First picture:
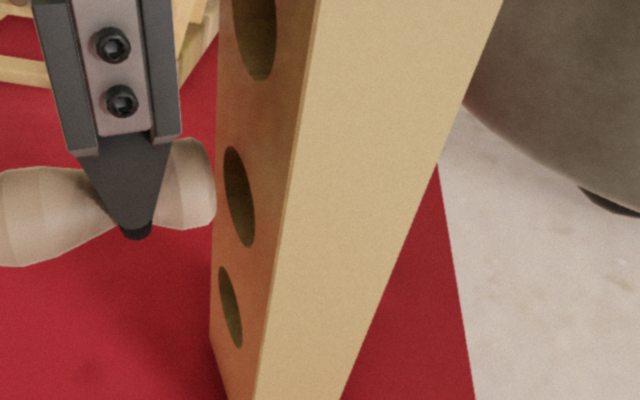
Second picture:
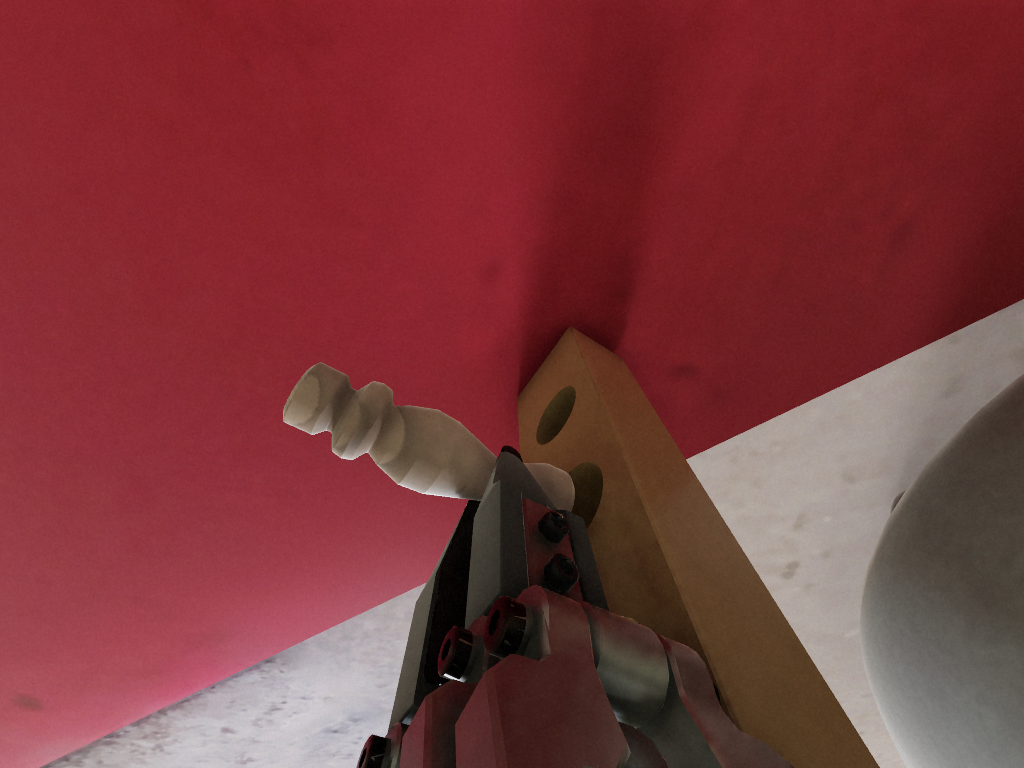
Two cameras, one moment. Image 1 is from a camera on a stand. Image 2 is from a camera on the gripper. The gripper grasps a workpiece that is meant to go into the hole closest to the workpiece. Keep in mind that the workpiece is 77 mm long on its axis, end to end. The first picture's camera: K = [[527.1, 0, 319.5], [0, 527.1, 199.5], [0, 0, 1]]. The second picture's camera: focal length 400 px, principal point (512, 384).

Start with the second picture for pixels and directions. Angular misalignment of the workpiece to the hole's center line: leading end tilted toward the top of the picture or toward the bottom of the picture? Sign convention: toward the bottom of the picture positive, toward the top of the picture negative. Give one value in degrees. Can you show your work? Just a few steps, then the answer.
Leading end at (553, 510)
50 mm back along its center line: (399, 432)
If it were straight, that would be at (397, 436)
The difference has a component of 4.3 px toward the top of the picture
At about 3.93 px/mm, that's 4.3 / 3.93 = 1.1 mm
Its rear end leans asin(1.1 / 50) = 1° that way, so its leading end points toward the bottom of the picture
Final answer: 1
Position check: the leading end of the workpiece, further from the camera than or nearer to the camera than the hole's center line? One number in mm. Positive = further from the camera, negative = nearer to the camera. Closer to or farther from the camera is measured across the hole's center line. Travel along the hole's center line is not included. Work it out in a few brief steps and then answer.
The second picture: leading end at (553, 510), hole at (572, 502)
The first picture: leading end at (207, 179), hole at (238, 196)
Let g be the gap along the axis, d the offset away from the second picture's camera, and s the offset downward in the second picture
s ≈ 4.6 mm
In the second picture it looks 4.1 mm out along the axis: 0.87 g + 0.5 d - 0.01 s = 4.1
In the first picture it looks -5.7 mm across the axis (down is positive): 0.99 d + 0.17 s = -5.7
Solving: g = 8.5 mm, d = -6.5 mm
Final answer: -6.5
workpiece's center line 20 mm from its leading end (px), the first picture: (124, 192)
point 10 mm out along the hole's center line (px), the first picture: (201, 203)
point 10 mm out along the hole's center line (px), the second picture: (546, 490)
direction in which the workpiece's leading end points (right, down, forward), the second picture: [0.84, 0.49, 0.25]
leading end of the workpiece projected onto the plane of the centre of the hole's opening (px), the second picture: (577, 521)
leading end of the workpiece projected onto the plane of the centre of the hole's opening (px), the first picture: (239, 174)
